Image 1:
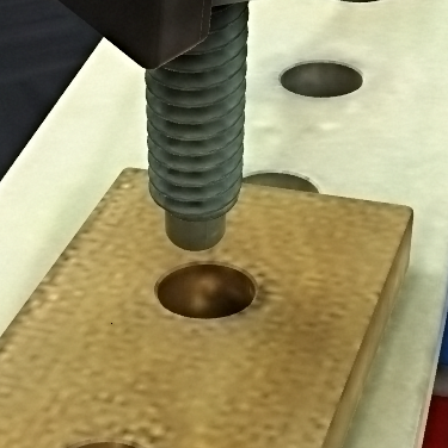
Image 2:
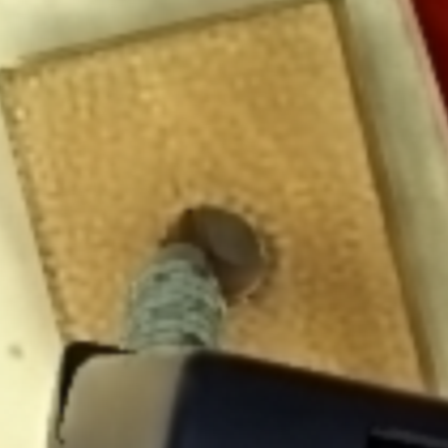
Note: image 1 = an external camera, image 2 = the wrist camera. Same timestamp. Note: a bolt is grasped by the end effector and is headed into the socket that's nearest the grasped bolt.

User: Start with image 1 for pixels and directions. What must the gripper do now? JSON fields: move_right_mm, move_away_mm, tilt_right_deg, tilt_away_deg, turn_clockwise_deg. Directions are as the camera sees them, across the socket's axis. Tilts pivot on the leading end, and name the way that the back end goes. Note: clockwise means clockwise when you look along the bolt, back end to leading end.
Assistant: {"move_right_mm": 1.2, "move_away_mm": -1.7, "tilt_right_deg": -1, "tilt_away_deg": 16, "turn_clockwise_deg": 0}
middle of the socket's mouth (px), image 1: (206, 289)
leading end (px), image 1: (195, 230)
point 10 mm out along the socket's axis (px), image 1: (205, 220)
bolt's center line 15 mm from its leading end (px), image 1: (195, 142)
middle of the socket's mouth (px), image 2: (211, 259)
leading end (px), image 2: (180, 269)
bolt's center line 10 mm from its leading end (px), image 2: (175, 315)
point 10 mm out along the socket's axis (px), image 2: (192, 283)
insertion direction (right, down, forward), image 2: [0.29, -0.17, 0.94]
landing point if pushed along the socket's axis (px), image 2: (195, 251)
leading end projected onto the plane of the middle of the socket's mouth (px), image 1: (196, 281)
